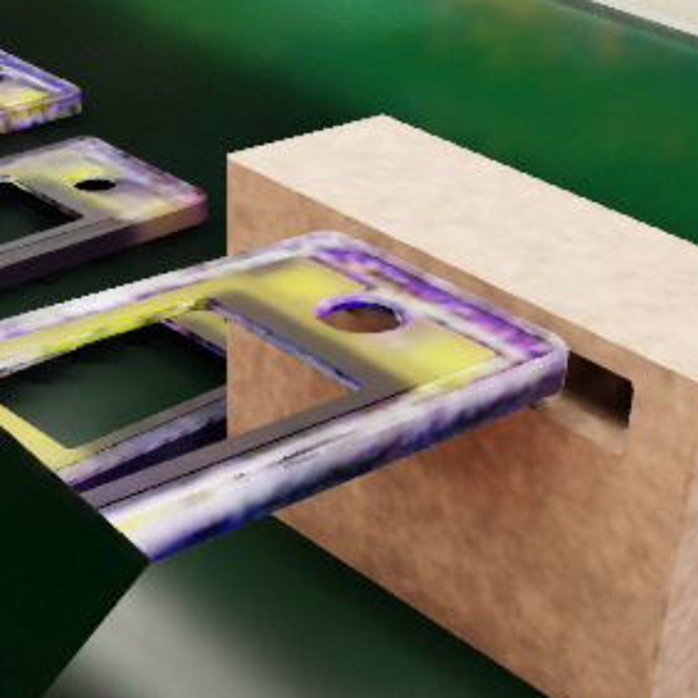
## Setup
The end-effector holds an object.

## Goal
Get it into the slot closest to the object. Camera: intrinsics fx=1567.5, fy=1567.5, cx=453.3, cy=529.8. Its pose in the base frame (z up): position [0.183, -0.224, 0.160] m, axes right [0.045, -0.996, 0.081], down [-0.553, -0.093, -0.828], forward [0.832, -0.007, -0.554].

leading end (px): (448, 301)
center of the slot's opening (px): (477, 342)
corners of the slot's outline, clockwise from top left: (346, 240), (635, 382), (623, 456), (343, 309)
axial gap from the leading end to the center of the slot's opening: 1.6 mm
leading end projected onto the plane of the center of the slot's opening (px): (456, 298)

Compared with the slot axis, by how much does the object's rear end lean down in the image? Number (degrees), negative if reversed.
-1.3

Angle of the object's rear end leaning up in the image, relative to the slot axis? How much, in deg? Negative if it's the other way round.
+1.3

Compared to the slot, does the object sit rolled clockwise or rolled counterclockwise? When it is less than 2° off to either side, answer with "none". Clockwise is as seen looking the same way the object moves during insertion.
none

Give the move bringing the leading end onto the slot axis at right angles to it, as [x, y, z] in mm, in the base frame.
[-3.3, -3.7, -5.3]

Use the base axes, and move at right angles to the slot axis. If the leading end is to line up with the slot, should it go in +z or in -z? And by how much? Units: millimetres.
-z, 5.3 mm

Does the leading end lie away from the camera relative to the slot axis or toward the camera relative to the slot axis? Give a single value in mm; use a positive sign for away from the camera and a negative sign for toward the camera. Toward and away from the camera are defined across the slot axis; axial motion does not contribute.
+0.8

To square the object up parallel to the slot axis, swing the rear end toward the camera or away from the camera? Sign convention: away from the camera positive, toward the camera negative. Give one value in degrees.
-1.0

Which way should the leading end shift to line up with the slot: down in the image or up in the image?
down

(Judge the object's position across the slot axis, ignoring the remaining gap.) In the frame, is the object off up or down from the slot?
up

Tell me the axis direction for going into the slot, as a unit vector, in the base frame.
[0.75, -0.67, 0.00]

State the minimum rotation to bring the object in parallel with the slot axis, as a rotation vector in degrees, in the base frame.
[0, 0, 2]
